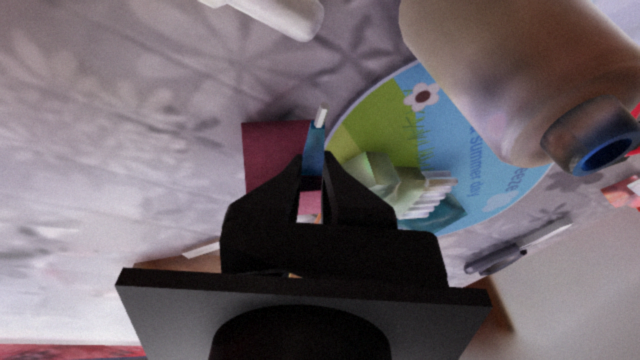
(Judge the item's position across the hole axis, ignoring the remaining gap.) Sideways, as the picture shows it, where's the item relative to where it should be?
Too far right

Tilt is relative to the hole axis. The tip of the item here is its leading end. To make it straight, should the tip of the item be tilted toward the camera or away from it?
The tip should be tilted 5.3° toward the camera.

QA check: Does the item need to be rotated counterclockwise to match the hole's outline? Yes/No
Yes

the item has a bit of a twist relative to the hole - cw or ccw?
cw
